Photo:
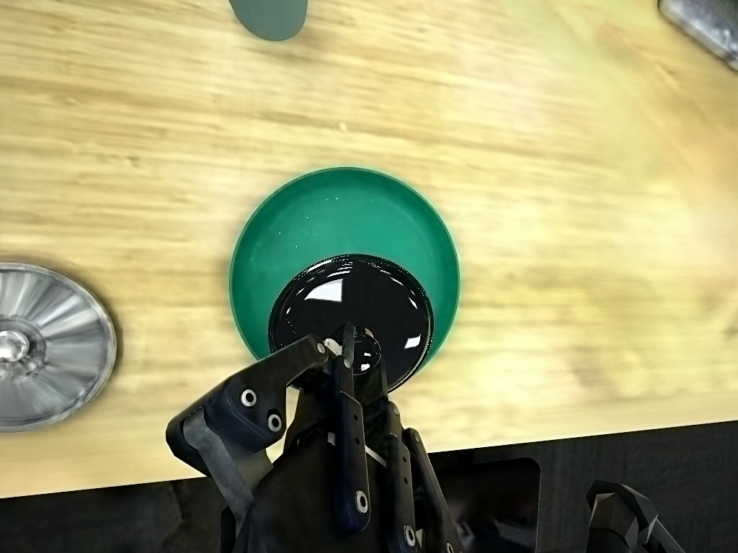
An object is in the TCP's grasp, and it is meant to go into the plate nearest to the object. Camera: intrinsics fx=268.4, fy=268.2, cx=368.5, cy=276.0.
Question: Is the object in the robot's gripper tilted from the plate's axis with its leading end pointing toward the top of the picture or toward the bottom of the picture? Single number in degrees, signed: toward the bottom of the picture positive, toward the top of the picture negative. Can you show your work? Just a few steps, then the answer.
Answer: Leading end at (354, 334)
20 mm back along its center line: (357, 349)
If it were straight, that would be at (358, 342)
The difference has a component of 7.3 px toward the bottom of the picture
At about 1.48 px/mm, that's 7.3 / 1.48 = 4.9 mm
Its rear end leans asin(4.9 / 20) = 14° that way, so its leading end points toward the top of the picture
Final answer: -14
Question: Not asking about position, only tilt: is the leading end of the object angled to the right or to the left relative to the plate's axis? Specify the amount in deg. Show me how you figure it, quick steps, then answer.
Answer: Leading end at (354, 334)
20 mm back along its center line: (357, 349)
If it were straight, that would be at (358, 342)
The difference has a component of 1.4 px to the left
At about 1.49 px/mm, that's 1.4 / 1.49 = 0.9 mm
Its rear end leans asin(0.9 / 20) = 3° that way, so its leading end points to the right
Final answer: Right, 3°
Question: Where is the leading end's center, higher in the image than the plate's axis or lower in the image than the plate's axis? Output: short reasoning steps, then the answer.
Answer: Leading end at (354, 334), plate at (354, 285)
Gap along the axis ≈ 17.4 mm
Pushed straight in, it lands at (351, 328)
Its miss has a component of 43.1 px toward the bottom of the picture
Scale that way ≈ 1.25 px/mm
Offset = 43.1 / 1.25 = 34.5 mm
Final answer: Lower
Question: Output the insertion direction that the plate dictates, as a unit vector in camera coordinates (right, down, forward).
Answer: [-0.20, -0.05, 0.98]
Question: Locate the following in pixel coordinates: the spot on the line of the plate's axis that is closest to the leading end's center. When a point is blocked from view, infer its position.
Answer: (357, 287)
